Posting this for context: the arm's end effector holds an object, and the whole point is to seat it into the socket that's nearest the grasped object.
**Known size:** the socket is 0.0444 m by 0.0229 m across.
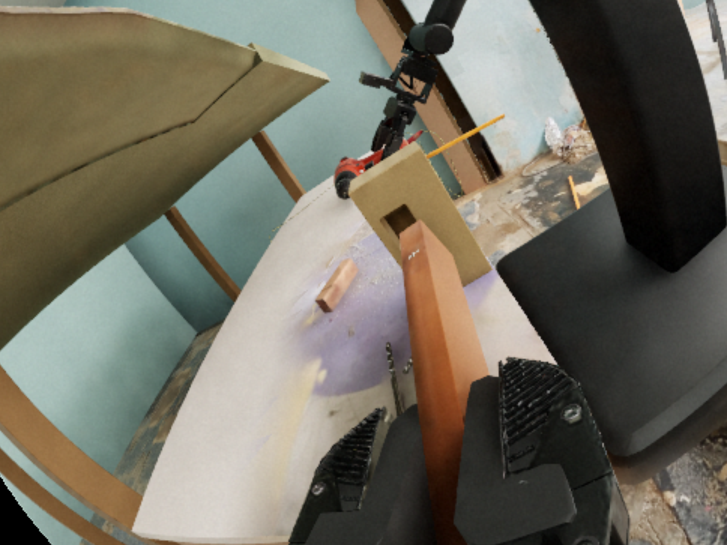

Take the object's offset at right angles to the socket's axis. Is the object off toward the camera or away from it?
away
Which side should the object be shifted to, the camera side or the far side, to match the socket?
The camera side, 3 mm.
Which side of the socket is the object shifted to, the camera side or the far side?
The far side, 3 mm.
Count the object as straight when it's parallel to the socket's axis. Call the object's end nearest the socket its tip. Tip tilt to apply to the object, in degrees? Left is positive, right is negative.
+4°
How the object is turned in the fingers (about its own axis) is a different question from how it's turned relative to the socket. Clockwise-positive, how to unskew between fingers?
+8°
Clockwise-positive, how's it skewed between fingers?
-8°
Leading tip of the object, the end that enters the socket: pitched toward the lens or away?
Toward the lens
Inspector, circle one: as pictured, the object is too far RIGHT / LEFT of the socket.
Right
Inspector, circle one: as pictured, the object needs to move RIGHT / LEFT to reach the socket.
Left
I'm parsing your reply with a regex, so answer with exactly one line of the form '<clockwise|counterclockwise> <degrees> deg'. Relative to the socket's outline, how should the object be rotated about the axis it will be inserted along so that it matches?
clockwise 7 deg
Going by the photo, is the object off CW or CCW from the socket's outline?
It's off 7° CCW.
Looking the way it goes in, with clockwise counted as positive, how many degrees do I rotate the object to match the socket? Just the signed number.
+7
